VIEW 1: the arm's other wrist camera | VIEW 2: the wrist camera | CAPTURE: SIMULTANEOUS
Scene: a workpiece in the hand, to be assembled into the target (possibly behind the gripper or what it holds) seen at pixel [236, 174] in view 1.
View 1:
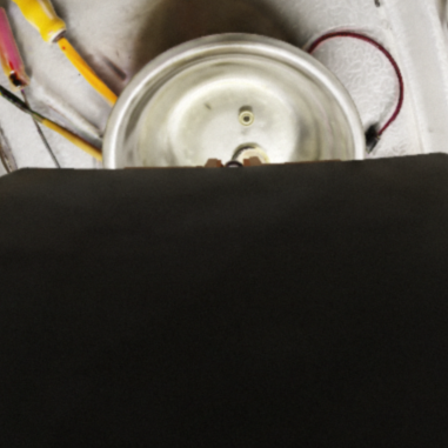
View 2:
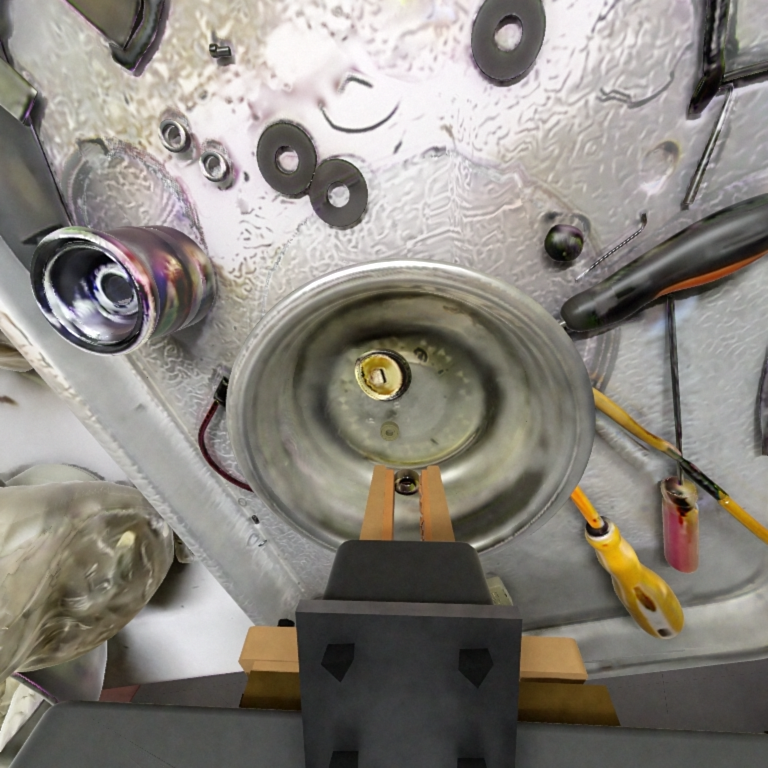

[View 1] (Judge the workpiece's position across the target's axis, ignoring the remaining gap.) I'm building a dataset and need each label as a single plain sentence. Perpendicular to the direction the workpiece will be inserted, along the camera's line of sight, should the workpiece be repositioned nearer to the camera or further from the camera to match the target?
It should be repositioned further from the camera.
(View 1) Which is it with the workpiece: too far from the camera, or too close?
Too close to the camera, 6.9 mm.
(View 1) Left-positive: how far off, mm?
1.0 mm
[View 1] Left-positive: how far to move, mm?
-1.0 mm
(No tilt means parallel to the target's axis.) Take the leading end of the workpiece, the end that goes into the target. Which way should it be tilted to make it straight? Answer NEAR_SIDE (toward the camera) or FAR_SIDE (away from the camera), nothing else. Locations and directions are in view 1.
NEAR_SIDE
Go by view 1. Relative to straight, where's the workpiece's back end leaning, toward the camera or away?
It's leaning toward the camera.
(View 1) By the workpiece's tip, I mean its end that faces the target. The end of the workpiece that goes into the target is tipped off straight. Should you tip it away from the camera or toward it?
toward
